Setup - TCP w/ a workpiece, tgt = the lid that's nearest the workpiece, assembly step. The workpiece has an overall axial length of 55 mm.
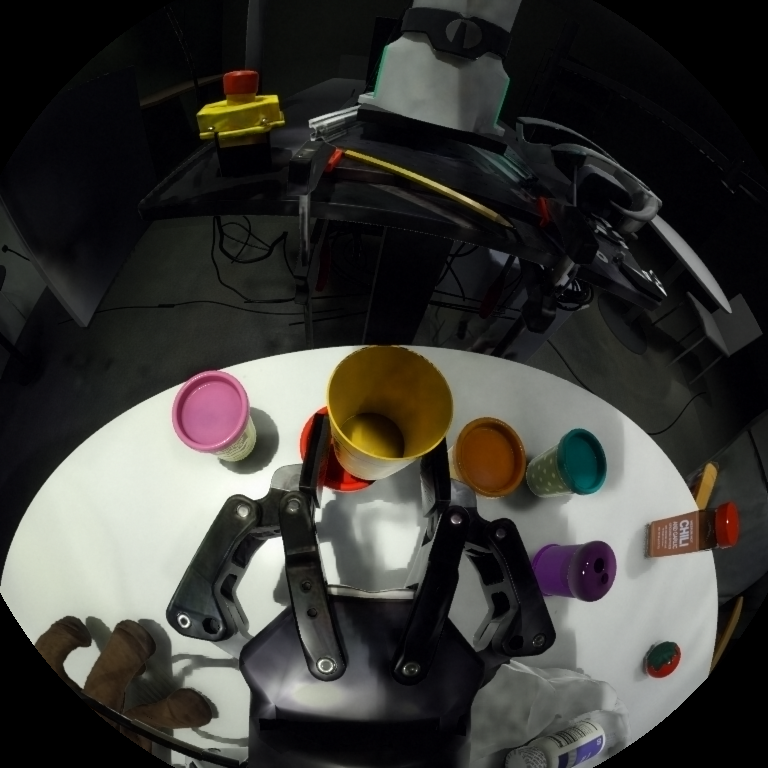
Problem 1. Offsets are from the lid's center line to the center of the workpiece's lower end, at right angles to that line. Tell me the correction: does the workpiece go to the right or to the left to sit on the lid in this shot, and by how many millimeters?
To the left, 12 millimeters
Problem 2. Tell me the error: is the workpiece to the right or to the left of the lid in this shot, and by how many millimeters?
To the right, 12 millimeters
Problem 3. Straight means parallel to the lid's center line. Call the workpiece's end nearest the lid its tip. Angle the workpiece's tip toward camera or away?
away
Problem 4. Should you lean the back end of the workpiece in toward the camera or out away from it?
toward
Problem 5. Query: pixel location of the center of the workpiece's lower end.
[370, 445]
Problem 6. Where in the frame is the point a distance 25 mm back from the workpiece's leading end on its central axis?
[378, 428]
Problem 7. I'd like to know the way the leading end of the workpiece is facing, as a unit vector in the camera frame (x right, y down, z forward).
[-0.19, 0.49, 0.85]
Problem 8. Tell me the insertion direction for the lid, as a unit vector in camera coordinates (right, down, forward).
[-0.17, 0.46, 0.87]
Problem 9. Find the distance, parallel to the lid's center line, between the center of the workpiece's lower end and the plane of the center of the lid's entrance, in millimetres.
9 mm
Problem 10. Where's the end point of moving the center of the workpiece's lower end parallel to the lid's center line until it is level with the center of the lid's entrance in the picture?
[367, 449]
